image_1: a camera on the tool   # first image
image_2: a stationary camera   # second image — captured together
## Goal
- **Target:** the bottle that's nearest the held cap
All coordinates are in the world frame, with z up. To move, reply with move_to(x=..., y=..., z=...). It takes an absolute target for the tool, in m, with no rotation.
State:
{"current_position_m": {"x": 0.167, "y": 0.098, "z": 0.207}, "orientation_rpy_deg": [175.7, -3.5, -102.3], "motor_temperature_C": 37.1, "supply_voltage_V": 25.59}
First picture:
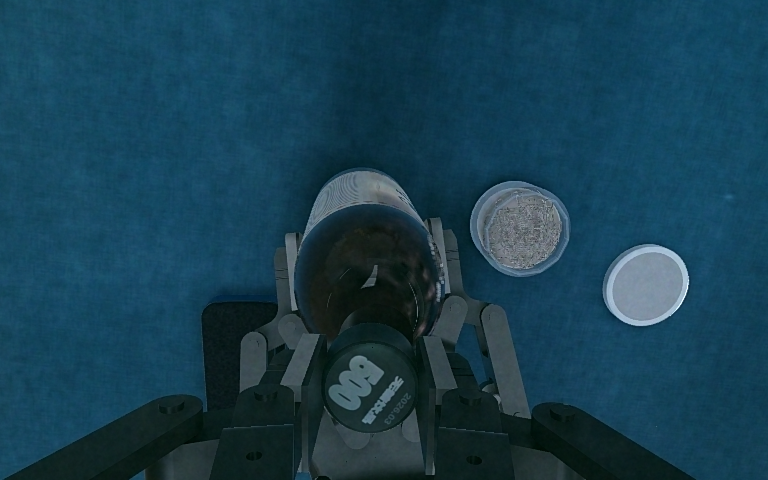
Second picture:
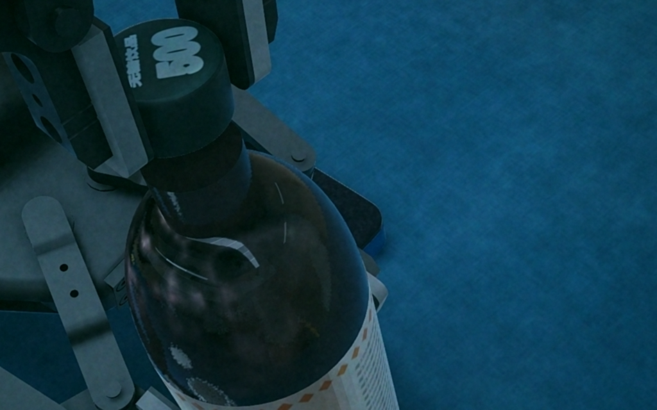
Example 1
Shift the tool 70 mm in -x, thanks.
move_to(x=0.097, y=0.098, z=0.207)
